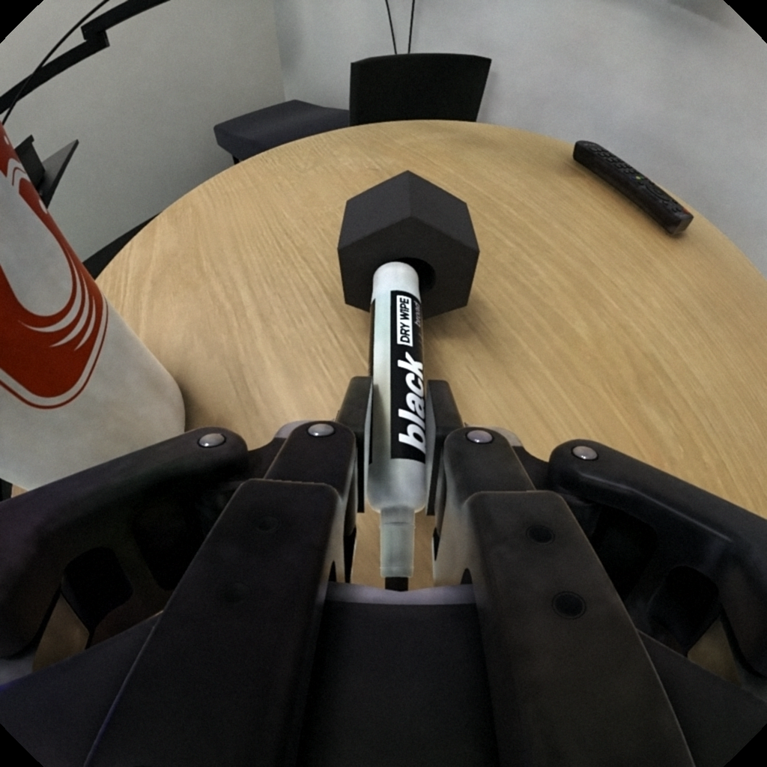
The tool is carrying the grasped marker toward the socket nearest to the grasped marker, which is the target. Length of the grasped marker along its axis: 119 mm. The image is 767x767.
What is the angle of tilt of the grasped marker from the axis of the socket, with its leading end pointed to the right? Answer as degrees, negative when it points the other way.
-0.5

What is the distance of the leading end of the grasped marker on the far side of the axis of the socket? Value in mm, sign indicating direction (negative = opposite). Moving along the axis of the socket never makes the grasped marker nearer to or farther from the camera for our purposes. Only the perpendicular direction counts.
-2

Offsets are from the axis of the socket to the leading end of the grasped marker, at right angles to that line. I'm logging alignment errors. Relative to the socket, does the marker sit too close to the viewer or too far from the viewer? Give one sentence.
It sits too close to the viewer.

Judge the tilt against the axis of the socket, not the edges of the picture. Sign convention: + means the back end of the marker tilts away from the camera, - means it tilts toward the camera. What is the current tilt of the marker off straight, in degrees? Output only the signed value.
-4.7

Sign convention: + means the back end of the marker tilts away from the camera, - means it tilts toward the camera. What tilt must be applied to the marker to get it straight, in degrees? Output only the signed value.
+4.7
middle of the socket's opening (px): (407, 279)
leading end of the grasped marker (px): (395, 279)
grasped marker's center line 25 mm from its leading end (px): (396, 321)
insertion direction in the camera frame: [0.02, -0.87, 0.50]
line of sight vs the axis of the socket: 43.3 degrees
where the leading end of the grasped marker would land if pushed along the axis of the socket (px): (395, 275)
